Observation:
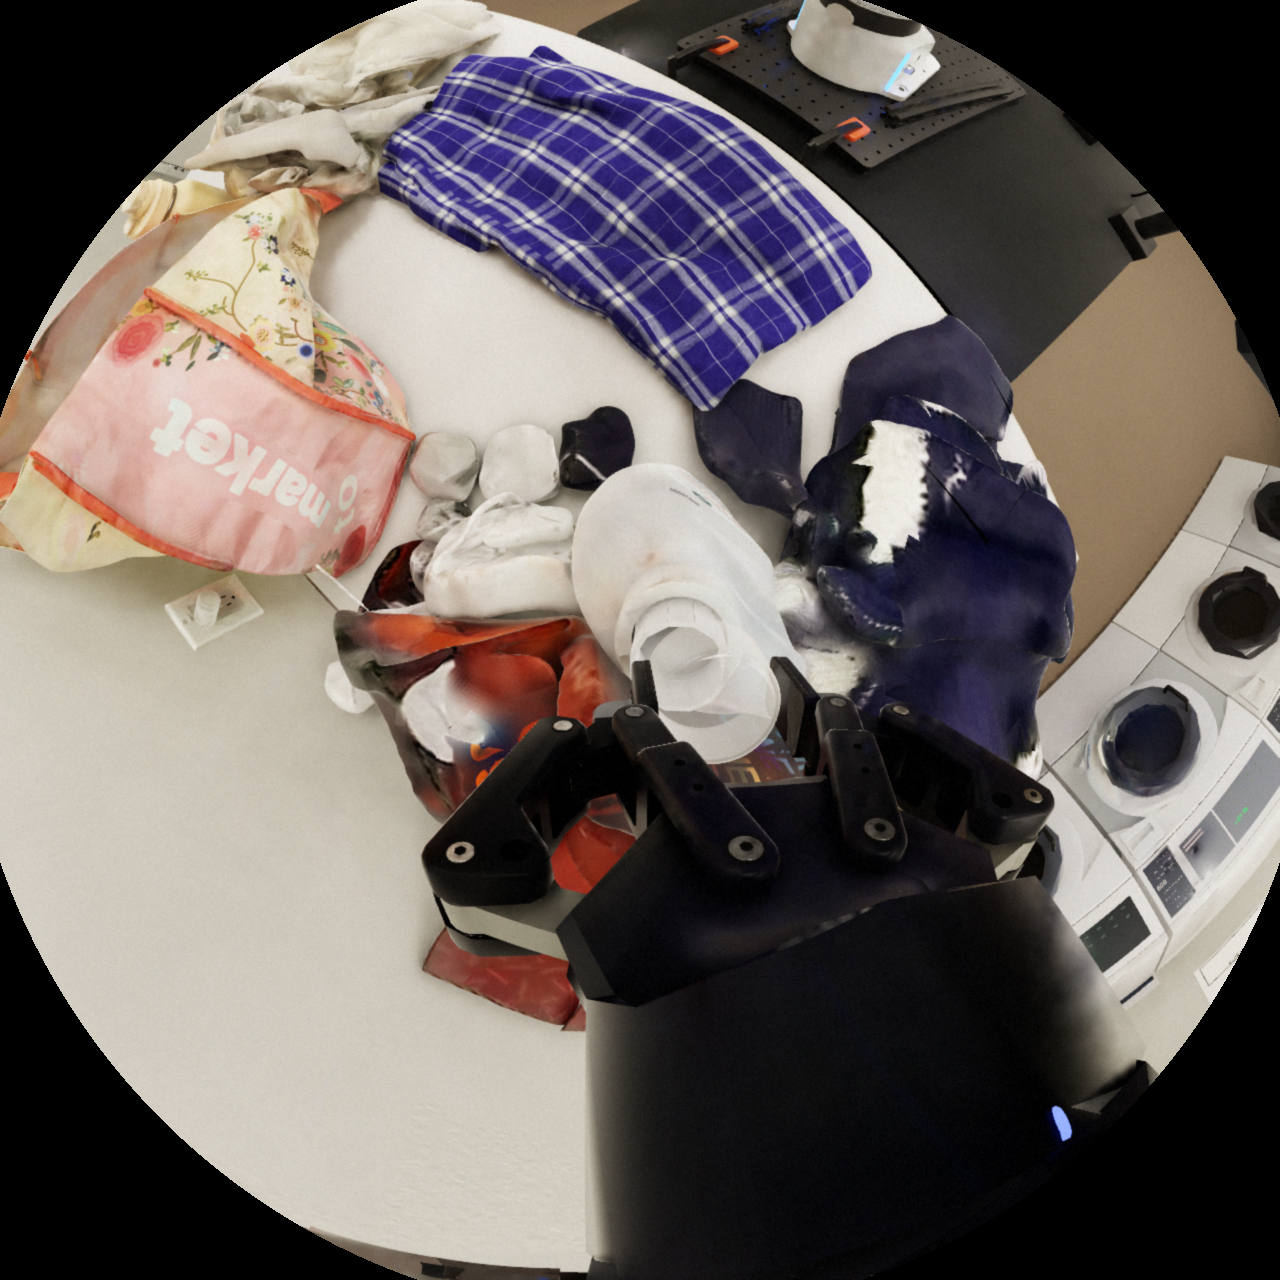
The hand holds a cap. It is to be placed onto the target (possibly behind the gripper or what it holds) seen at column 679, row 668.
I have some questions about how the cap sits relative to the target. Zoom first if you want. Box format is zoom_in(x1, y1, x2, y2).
zoom_in(540, 520, 810, 790)
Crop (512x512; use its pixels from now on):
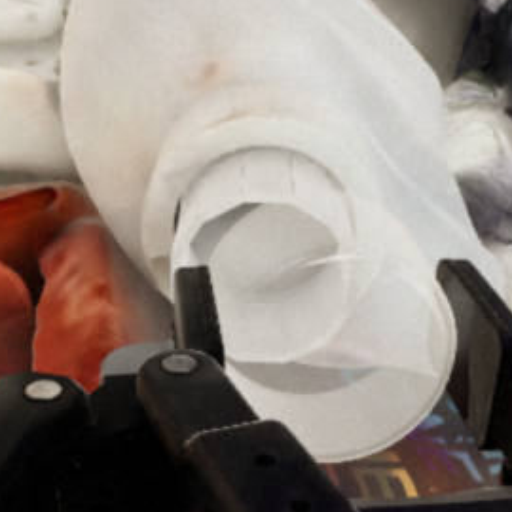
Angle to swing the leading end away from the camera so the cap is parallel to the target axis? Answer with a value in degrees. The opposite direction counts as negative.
-1
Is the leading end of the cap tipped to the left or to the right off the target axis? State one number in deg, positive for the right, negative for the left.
-7
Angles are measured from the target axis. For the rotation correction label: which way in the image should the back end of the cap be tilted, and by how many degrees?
Left, 7°
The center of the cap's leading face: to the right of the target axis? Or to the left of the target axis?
right
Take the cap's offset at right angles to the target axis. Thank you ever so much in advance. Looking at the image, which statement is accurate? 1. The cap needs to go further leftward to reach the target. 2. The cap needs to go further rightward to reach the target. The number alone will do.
1
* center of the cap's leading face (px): (314, 299)
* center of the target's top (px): (264, 282)
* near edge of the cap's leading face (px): (309, 189)
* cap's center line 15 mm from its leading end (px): (328, 334)
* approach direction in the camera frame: [0.08, -0.39, 0.92]
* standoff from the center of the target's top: 8.2 mm
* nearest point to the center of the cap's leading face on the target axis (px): (264, 300)
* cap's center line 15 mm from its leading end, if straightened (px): (318, 336)
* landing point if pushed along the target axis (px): (312, 280)
